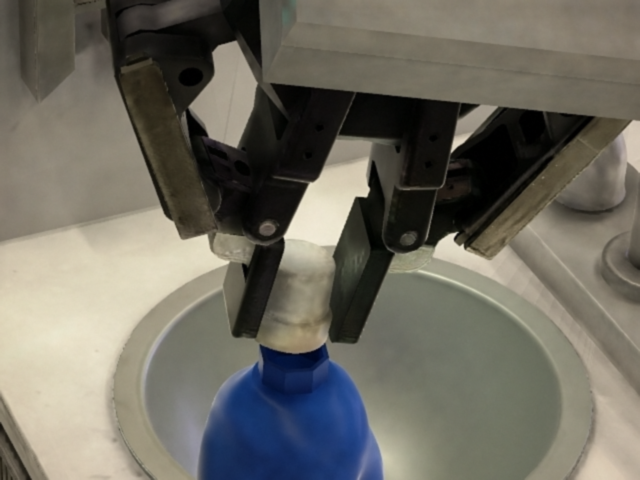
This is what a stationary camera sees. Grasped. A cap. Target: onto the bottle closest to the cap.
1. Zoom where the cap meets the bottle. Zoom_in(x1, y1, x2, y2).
zoom_in(190, 250, 350, 410)
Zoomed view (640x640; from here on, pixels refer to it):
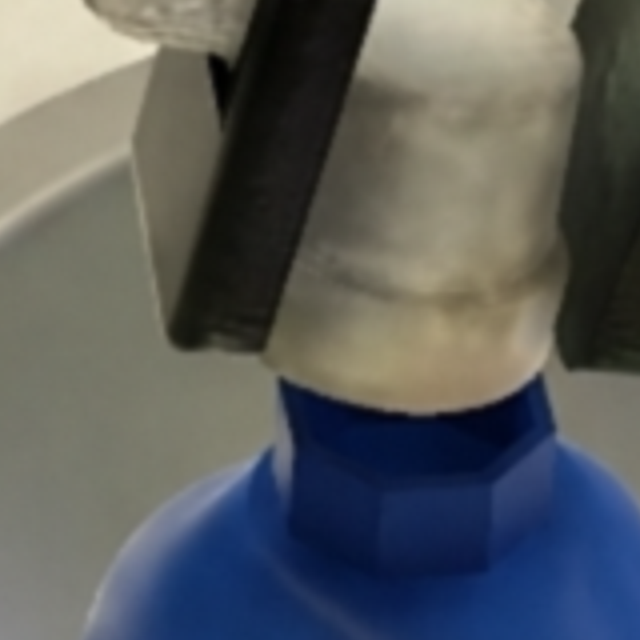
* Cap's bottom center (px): (373, 308)
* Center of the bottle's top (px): (415, 402)
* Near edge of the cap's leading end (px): (370, 414)
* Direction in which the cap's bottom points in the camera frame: [-0.23, 0.81, 0.53]
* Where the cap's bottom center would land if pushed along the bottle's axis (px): (370, 400)
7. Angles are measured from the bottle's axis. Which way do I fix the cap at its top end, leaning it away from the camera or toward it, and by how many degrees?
Toward the camera, 3°
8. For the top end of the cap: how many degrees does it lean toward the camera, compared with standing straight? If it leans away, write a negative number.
-3°
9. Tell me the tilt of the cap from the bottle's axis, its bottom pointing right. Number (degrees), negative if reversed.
-11
